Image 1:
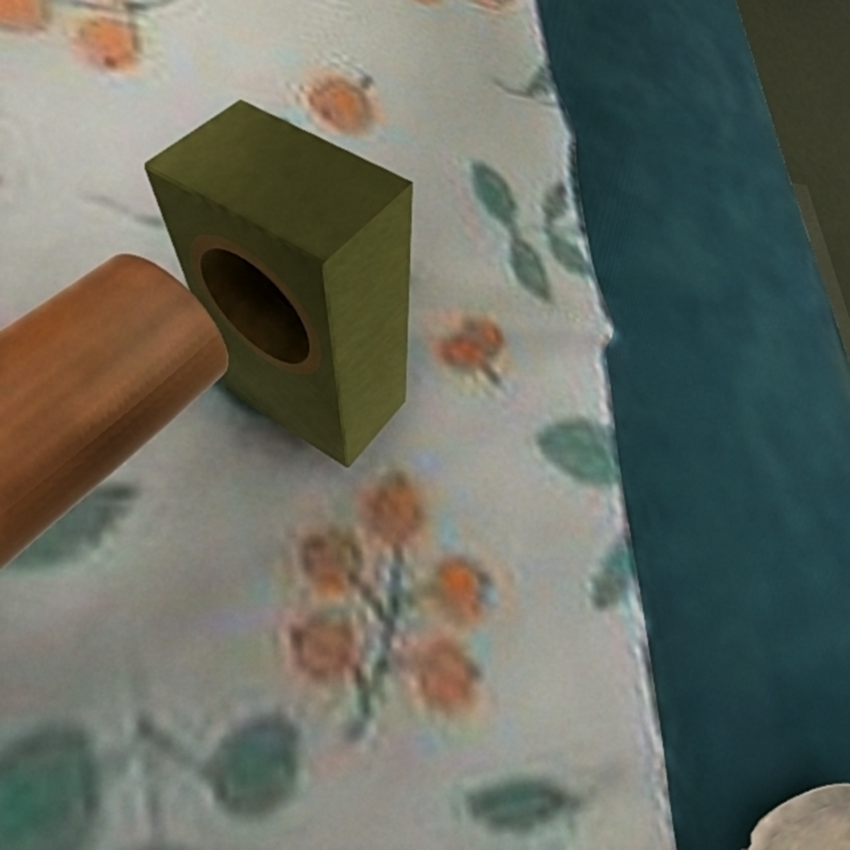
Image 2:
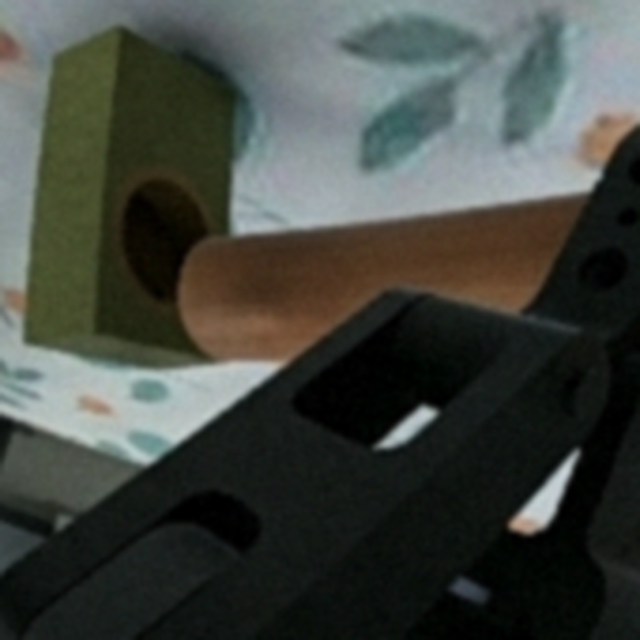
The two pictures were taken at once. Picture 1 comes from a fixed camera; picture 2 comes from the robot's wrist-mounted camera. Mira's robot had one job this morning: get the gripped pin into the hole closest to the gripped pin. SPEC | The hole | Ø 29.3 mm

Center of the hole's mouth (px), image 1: (254, 309)
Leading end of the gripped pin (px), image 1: (175, 315)
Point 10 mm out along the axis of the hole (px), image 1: (221, 339)
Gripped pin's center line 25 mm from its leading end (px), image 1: (58, 407)
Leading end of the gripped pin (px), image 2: (218, 298)
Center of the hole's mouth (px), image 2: (168, 241)
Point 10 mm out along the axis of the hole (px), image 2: (199, 233)
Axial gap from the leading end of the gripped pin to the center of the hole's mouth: 18.5 mm
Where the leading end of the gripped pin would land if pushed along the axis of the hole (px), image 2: (159, 308)
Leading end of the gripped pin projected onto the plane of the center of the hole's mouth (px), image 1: (248, 255)
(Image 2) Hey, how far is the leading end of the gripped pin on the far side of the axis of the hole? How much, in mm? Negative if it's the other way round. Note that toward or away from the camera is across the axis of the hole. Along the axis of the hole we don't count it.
-7.7
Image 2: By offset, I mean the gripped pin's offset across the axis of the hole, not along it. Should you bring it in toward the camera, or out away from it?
Out away from it
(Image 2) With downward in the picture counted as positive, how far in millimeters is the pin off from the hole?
+14.5 mm
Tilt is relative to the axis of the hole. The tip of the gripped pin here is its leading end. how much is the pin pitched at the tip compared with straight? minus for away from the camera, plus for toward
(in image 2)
-5°
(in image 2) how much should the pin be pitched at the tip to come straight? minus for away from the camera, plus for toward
+5°
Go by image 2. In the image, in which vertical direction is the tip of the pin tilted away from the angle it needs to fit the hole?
Up
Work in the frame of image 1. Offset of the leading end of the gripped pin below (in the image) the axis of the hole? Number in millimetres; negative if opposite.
-8.5
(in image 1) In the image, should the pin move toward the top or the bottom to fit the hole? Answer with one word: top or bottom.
bottom
